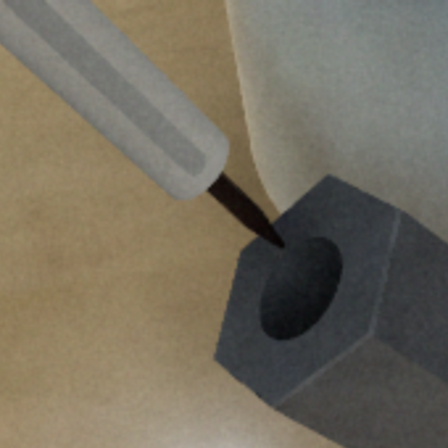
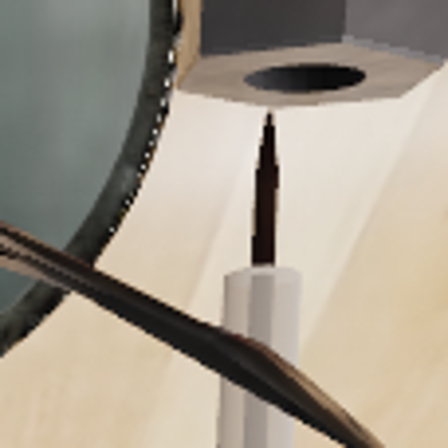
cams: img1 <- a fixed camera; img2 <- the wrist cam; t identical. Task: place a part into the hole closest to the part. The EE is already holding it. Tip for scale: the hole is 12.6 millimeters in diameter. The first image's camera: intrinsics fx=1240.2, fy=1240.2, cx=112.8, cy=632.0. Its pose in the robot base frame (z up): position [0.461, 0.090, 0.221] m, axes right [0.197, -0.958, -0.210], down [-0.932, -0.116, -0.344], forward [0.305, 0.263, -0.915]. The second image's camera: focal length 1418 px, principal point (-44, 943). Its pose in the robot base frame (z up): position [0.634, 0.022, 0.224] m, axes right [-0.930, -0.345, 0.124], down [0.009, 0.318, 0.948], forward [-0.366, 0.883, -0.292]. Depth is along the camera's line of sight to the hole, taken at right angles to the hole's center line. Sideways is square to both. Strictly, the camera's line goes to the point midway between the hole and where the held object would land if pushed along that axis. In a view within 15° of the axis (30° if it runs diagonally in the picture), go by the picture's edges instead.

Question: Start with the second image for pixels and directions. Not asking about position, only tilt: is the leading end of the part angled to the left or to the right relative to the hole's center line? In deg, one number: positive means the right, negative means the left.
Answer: -3
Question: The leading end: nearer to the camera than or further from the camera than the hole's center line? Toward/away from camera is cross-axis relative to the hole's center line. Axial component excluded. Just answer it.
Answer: Nearer
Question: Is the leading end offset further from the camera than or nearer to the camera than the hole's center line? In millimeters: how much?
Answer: Nearer, 2.0 mm
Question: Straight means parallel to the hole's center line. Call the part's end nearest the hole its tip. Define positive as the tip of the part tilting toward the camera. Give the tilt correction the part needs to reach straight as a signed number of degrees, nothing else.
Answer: 8
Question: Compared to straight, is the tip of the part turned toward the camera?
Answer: No
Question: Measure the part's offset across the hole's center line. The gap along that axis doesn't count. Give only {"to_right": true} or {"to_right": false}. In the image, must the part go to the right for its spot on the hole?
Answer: {"to_right": true}
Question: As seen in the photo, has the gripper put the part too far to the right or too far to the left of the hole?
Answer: It has put it too far to the left.
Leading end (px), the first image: (282, 246)
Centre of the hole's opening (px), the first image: (299, 288)
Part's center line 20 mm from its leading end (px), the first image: (173, 143)
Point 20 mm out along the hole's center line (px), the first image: (171, 207)
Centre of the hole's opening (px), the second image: (304, 79)
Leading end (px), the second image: (269, 112)
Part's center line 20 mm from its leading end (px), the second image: (260, 316)
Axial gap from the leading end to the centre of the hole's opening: 3.4 mm
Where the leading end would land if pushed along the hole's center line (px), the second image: (272, 75)
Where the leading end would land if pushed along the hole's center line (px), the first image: (302, 259)
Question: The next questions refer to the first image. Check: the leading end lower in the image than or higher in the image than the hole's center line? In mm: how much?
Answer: Higher, 2.9 mm
